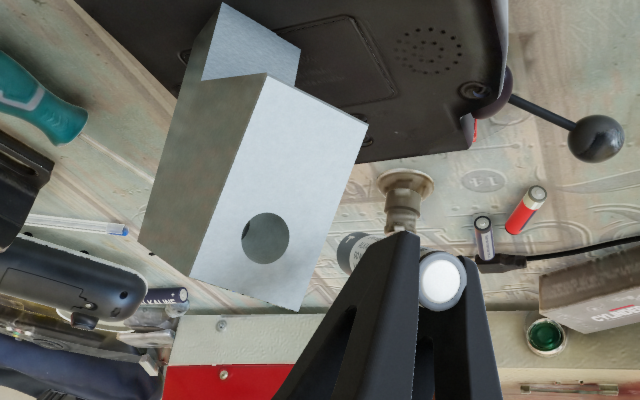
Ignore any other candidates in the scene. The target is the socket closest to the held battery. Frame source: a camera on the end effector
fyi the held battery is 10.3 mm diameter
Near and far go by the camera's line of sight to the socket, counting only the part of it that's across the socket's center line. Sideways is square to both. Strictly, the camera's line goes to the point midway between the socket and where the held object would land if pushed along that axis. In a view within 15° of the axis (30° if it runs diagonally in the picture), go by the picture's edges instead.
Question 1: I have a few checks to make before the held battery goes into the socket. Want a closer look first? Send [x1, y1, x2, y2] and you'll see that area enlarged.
[180, 130, 440, 390]
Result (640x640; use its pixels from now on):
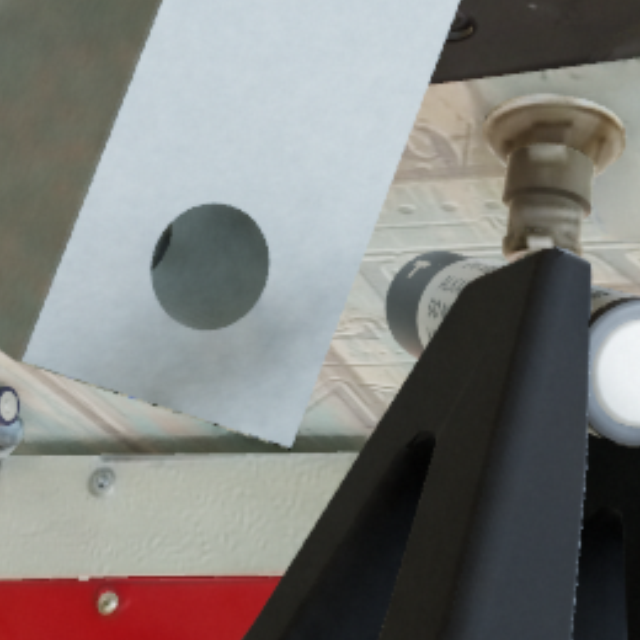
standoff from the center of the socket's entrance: 16 mm
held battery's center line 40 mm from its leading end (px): (615, 364)
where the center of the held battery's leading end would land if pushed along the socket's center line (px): (349, 275)

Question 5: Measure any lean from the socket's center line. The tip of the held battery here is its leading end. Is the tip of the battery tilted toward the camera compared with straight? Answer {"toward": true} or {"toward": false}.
{"toward": false}

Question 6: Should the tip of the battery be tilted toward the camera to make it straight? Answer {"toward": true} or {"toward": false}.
{"toward": true}

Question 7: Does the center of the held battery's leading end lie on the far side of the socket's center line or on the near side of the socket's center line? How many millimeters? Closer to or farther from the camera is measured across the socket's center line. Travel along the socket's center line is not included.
far side, 15 mm

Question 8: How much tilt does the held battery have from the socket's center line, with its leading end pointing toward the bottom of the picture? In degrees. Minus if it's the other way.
0
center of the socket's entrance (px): (211, 266)
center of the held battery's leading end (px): (431, 304)
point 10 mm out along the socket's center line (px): (254, 284)
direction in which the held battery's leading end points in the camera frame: [-0.28, -0.03, 0.96]
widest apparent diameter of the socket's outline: 129 px
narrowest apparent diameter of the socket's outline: 116 px
